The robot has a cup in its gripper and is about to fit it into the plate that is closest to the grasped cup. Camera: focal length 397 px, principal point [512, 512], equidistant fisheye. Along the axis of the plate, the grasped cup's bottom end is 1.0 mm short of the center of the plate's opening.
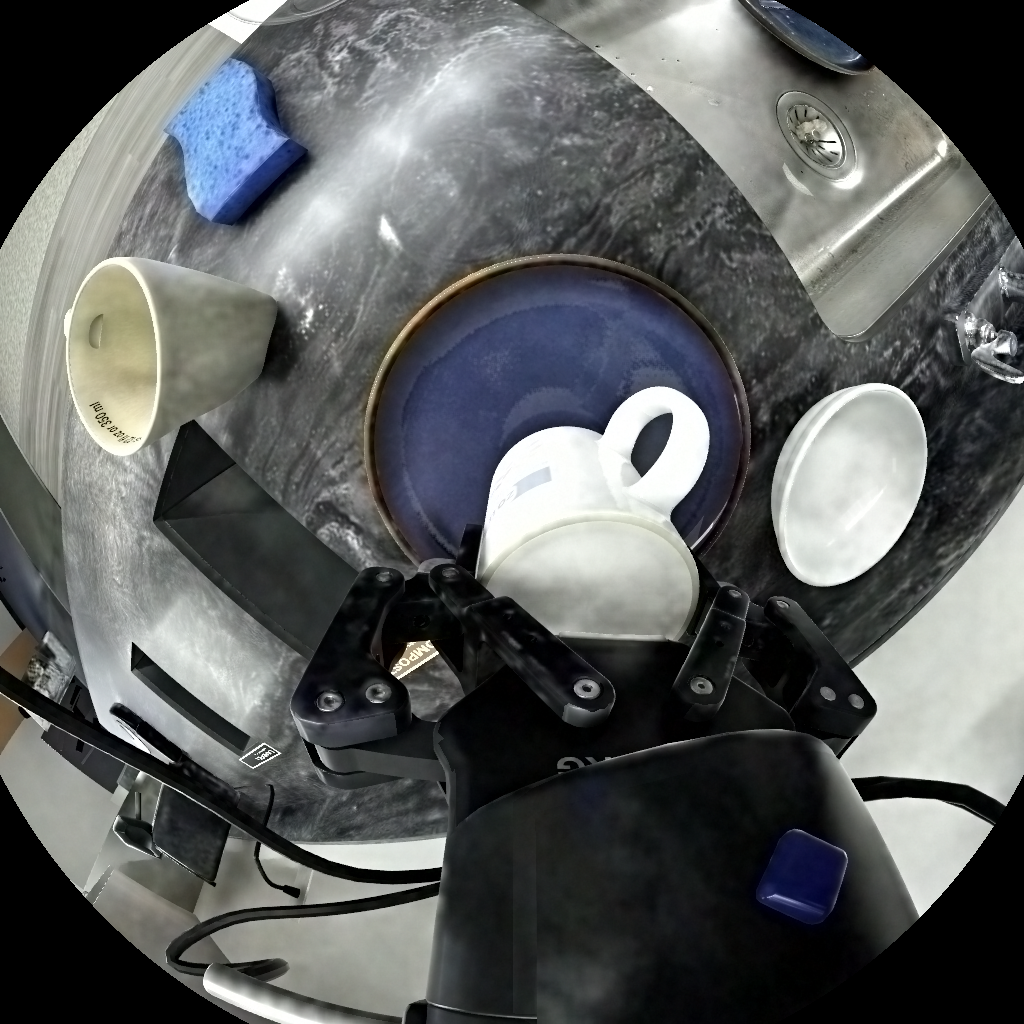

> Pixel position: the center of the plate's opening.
[563, 469]
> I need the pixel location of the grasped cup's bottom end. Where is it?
[564, 497]
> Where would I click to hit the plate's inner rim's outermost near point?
[517, 265]
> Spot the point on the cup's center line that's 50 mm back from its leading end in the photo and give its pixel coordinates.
[575, 546]
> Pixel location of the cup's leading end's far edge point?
[575, 557]
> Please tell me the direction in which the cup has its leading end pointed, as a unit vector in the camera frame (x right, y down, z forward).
[0.02, -0.46, 0.89]
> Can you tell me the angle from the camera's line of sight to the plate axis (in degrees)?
22°
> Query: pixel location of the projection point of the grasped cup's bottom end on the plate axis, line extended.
[563, 469]
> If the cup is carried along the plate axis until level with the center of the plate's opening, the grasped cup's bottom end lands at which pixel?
[564, 496]
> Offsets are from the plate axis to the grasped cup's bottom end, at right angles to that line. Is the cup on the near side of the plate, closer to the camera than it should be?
No
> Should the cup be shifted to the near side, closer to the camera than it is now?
Yes
